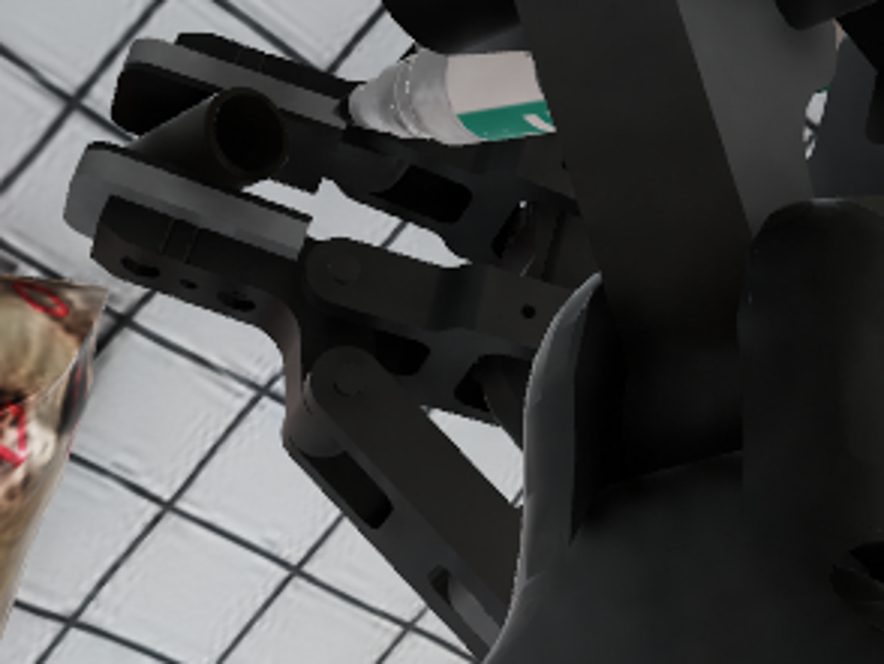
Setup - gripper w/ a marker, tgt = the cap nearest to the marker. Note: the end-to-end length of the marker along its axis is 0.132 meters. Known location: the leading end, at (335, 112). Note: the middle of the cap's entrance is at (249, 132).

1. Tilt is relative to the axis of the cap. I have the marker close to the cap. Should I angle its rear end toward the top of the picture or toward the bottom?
Top
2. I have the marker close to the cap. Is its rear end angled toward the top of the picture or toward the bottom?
Bottom
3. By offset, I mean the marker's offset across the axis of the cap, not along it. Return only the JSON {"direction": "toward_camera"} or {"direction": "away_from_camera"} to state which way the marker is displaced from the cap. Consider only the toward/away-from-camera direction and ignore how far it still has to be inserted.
{"direction": "away_from_camera"}
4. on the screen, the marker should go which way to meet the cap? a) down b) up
b
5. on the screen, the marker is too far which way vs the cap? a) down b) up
a
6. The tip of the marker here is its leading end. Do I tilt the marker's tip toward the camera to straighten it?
Yes.
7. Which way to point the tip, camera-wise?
Toward the camera.
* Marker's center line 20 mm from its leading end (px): (415, 97)
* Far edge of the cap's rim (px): (278, 119)
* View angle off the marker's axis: 36 deg
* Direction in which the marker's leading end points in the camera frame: [-0.71, 0.11, 0.70]
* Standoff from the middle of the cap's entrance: 18 mm
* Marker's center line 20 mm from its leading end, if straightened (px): (417, 74)
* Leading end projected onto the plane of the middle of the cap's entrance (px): (267, 143)
